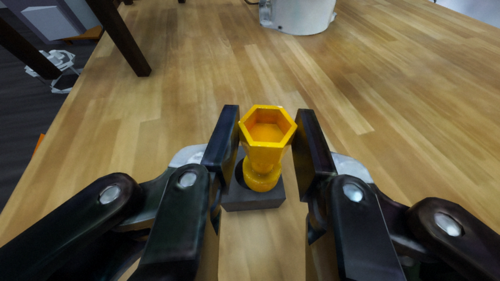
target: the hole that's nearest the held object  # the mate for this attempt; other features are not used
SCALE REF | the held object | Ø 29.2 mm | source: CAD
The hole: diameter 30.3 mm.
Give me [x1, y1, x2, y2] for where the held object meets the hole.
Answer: [190, 90, 330, 230]
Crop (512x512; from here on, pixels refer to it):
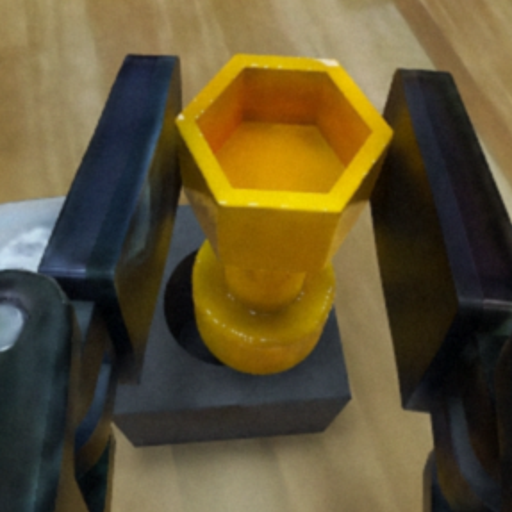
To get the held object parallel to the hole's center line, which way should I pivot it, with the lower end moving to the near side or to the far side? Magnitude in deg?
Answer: 0°
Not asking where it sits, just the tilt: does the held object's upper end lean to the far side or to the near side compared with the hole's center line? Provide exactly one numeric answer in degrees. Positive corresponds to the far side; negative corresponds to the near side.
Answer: 0
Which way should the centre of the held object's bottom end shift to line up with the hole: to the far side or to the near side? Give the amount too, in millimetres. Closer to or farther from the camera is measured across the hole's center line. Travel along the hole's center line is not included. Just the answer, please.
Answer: 2 mm to the far side
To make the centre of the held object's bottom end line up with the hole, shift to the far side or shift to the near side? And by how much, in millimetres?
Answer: 2 mm to the far side
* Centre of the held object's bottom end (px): [259, 311]
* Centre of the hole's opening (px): [228, 300]
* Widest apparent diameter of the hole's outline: 130 px
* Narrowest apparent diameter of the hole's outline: 124 px
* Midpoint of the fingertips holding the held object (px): [281, 117]
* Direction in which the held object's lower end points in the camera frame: [0.01, 0.55, 0.84]
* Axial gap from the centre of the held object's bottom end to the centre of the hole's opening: 0 mm
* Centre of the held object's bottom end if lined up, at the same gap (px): [228, 299]
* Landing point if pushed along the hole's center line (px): [259, 311]
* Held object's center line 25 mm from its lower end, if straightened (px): [265, 264]
